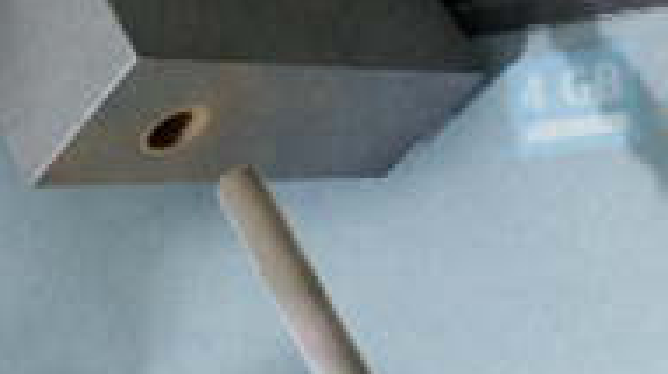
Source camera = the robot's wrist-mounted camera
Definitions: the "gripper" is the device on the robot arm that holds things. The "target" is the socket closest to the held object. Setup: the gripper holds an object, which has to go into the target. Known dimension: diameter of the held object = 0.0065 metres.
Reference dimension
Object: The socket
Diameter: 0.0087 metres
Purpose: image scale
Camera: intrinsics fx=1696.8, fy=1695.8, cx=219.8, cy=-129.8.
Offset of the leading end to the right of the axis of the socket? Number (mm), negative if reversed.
4.1
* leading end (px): [235, 176]
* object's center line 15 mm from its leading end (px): [285, 269]
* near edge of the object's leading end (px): [230, 167]
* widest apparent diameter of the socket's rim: 63 px
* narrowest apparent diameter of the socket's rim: 28 px
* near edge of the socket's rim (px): [167, 117]
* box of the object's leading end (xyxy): [213, 161, 256, 191]
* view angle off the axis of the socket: 63°
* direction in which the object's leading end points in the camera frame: [-0.43, -0.70, 0.56]
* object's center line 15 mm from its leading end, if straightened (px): [287, 269]
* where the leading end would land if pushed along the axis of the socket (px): [197, 109]
